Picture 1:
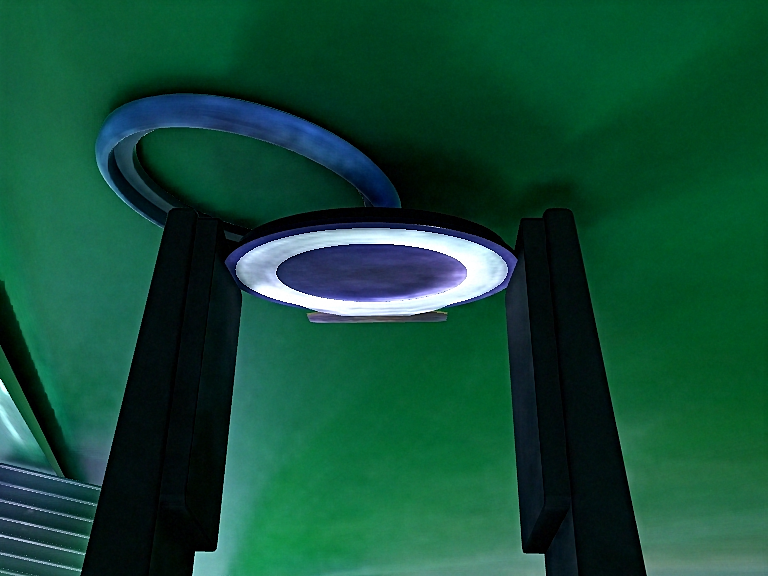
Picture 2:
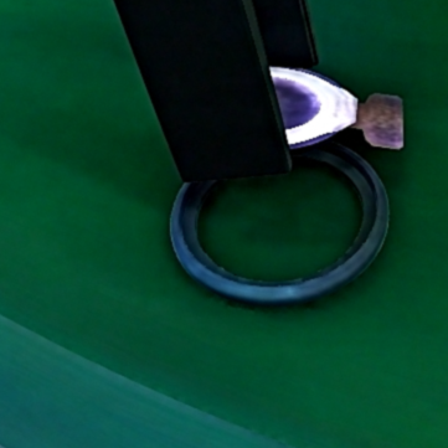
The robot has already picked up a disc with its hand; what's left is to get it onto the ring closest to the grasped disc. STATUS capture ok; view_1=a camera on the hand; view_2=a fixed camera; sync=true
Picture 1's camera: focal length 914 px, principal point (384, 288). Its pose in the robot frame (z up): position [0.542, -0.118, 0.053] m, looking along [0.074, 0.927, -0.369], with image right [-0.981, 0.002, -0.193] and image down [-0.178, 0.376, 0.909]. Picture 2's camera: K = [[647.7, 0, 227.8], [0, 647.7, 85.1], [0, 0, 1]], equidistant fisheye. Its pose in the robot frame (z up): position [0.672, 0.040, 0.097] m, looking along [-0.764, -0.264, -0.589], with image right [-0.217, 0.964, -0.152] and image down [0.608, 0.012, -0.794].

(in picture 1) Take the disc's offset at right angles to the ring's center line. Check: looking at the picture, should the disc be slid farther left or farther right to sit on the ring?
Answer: Farther left
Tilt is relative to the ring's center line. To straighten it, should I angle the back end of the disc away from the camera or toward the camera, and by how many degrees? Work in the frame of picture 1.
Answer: Toward the camera, 3 degrees
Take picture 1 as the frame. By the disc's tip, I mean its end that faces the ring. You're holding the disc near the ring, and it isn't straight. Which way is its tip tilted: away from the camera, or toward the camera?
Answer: toward
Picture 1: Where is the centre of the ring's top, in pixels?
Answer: (245, 205)
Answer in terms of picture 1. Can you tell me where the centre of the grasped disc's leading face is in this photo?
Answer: (373, 271)
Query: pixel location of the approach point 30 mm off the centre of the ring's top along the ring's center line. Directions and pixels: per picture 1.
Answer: (195, 382)
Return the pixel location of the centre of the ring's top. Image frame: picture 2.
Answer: (277, 204)
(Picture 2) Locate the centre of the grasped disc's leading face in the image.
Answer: (289, 114)
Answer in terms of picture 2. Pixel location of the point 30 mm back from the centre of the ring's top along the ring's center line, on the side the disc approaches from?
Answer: (261, 99)
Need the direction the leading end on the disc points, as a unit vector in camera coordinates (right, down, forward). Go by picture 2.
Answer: [0.02, 0.89, 0.45]
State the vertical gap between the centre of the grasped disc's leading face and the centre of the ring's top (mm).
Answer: 7 mm
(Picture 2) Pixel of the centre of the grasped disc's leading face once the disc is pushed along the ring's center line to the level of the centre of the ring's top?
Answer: (292, 137)
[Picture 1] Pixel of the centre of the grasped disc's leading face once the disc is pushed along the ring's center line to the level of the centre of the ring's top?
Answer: (382, 230)
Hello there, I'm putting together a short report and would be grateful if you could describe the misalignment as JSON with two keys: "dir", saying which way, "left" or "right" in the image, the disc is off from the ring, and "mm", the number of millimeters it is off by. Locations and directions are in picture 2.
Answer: {"dir": "right", "mm": 6}
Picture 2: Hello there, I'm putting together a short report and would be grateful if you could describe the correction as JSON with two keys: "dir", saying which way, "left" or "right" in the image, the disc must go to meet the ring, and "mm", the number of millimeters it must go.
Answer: {"dir": "left", "mm": 6}
